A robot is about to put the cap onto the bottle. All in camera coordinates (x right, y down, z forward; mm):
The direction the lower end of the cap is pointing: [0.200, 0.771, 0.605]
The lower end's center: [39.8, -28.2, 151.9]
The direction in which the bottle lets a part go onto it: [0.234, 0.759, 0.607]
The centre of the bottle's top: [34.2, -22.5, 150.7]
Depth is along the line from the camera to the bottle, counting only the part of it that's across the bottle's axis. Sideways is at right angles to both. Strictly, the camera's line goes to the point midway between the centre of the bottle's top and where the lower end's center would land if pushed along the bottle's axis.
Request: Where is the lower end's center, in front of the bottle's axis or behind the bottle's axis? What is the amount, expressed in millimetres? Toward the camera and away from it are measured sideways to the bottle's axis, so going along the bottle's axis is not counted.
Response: 5.3 mm behind
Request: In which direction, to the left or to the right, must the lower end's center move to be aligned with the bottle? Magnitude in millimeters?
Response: 5.7 mm left
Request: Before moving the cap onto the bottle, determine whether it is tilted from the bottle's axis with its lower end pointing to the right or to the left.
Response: left
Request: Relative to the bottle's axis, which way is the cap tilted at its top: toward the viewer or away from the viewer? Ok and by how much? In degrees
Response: 1° away
